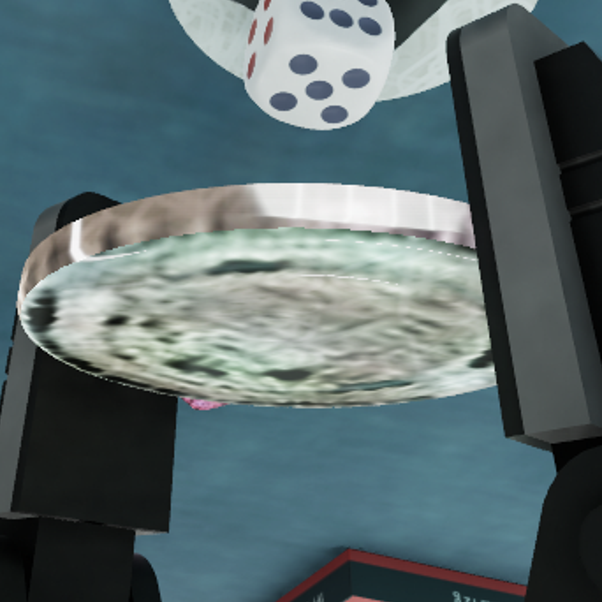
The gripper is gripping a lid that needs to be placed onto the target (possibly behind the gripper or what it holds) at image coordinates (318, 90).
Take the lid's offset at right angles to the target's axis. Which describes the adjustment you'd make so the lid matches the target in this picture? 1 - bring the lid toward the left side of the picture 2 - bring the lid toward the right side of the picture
2

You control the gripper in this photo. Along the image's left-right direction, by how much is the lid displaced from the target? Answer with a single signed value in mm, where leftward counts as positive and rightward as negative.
+3.5 mm

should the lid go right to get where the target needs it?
yes

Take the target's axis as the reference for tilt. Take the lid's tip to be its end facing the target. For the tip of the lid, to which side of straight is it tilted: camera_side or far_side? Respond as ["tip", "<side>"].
["tip", "camera_side"]

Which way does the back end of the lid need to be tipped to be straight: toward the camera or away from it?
The back end needs to be tipped toward the camera.
